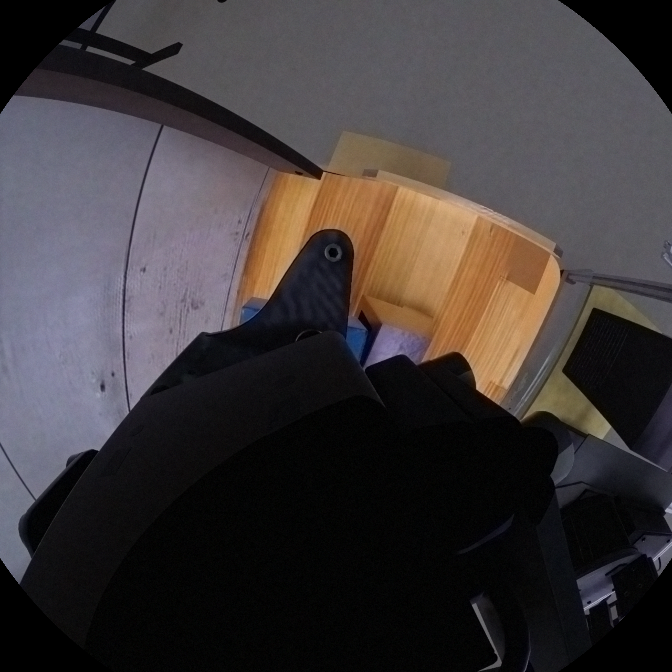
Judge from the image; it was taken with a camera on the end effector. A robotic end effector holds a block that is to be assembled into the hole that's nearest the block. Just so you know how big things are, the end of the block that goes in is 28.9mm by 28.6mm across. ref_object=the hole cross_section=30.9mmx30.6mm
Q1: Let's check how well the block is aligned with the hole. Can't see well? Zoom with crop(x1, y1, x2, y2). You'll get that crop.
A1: crop(290, 290, 480, 480)
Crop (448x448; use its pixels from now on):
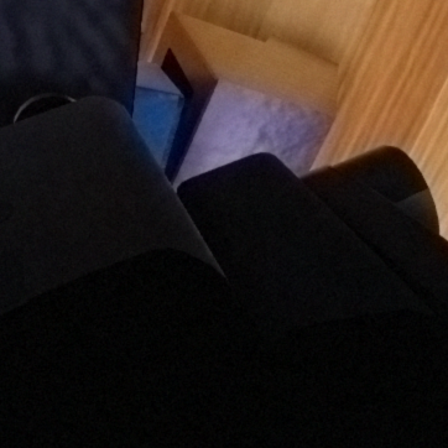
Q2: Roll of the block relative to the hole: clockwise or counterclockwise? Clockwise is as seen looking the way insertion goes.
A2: Counterclockwise
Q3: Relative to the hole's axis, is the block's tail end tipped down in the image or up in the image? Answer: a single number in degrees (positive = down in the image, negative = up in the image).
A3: 4.7
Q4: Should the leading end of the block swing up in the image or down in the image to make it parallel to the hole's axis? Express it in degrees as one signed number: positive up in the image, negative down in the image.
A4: -4.7
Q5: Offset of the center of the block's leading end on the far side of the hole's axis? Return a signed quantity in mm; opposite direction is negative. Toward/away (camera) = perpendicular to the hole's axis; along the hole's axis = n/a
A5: -11.0
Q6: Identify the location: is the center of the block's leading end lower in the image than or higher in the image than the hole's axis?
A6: Lower
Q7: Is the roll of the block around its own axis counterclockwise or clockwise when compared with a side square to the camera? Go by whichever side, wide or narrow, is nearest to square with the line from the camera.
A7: Clockwise
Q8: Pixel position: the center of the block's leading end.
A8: [156, 138]
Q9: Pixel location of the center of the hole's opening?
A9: [158, 122]
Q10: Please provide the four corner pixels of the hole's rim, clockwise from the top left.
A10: [169, 46], [194, 92], [145, 207], [128, 146]
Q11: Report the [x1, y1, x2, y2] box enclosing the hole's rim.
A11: [128, 46, 194, 207]
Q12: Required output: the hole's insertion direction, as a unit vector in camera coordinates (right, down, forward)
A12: [0.94, 0.27, 0.22]
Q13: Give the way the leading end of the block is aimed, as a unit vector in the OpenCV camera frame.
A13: [0.96, 0.19, 0.20]
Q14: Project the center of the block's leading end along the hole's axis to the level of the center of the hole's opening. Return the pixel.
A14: [167, 140]
